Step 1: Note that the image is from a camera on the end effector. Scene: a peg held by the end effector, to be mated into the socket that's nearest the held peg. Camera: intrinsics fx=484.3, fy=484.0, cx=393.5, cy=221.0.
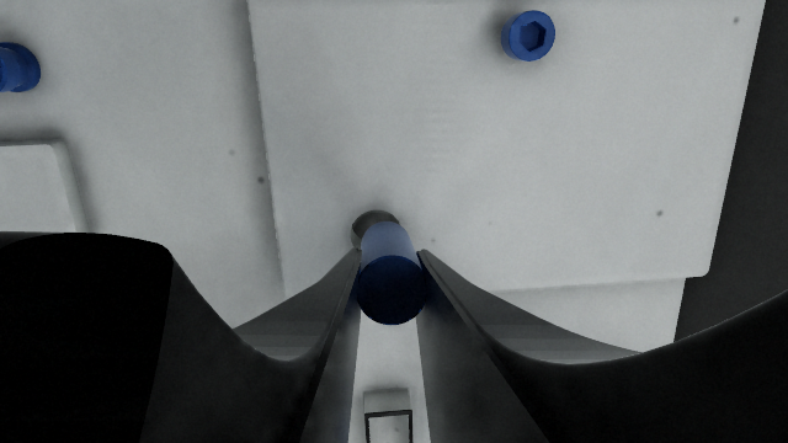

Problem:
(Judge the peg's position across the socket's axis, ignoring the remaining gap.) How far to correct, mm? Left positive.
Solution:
2.6 mm
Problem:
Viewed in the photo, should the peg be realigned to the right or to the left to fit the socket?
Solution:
Left
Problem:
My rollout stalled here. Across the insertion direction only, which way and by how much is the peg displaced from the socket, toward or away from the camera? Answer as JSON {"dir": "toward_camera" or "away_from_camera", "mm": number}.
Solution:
{"dir": "away_from_camera", "mm": 2.3}
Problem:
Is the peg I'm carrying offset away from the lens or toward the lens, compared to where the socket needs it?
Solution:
It's offset away from the lens.
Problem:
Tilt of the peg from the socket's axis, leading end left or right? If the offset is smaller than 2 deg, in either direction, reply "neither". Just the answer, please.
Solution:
neither
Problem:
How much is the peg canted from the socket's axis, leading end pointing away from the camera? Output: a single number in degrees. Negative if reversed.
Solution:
11
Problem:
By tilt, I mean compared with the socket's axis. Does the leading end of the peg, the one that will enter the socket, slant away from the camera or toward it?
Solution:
away
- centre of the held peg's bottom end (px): [386, 245]
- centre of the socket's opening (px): [376, 234]
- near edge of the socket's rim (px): [372, 210]
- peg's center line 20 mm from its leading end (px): [388, 259]
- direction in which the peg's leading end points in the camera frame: [-0.04, -0.15, 0.99]
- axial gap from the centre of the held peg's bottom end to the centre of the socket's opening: 0.46 cm
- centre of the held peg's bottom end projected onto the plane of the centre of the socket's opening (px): [385, 240]
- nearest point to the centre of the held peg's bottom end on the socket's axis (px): [377, 239]
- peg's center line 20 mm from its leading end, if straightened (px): [390, 272]
